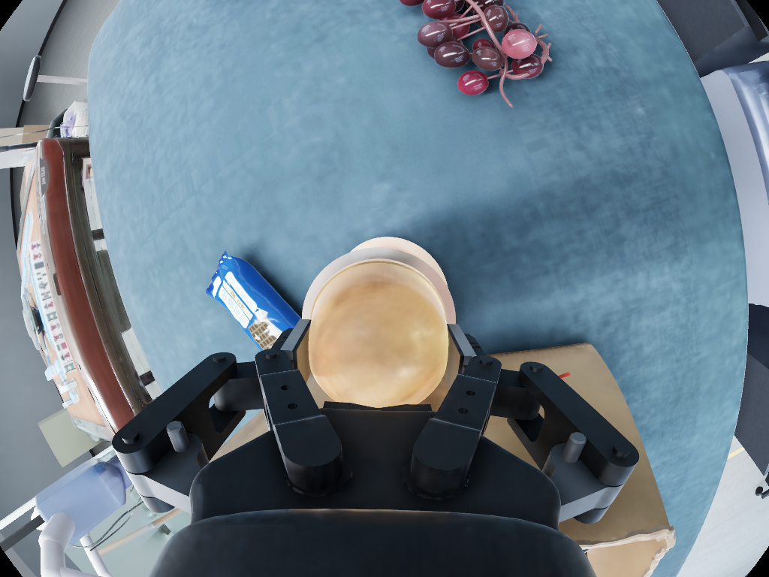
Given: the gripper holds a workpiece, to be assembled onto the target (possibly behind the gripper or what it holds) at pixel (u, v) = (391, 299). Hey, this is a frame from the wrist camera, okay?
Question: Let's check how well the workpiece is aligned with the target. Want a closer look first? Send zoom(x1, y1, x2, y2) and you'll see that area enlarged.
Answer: zoom(200, 210, 490, 500)
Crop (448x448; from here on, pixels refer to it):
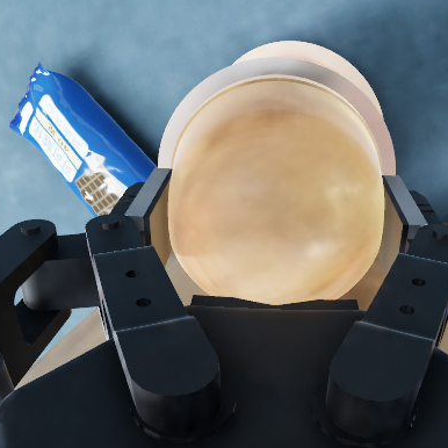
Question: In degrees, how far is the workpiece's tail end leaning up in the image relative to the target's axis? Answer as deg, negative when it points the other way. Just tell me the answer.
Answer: 0
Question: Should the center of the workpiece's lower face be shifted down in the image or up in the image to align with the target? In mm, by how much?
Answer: 0.4 mm up
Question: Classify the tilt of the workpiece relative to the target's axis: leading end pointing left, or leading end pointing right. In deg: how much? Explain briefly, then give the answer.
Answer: Leading end at [281, 181]
50 mm back along its center line: [282, 250]
If it were straight, that would be at [224, 244]
The difference has a component of 55.7 px right
At about 3.44 px/mm, that's 55.7 / 3.44 = 16.2 mm
Its tail end leans asin(16.2 / 50) = 19° that way, so its leading end points left
=> 19° left
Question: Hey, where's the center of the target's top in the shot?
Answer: [296, 137]
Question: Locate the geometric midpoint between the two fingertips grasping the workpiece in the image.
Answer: [276, 202]
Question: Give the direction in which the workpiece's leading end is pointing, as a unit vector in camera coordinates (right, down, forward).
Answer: [-0.01, -0.26, 0.96]
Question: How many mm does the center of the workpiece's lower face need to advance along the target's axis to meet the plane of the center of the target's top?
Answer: 53.5 mm
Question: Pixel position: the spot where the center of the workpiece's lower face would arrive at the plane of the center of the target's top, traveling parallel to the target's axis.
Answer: [318, 140]
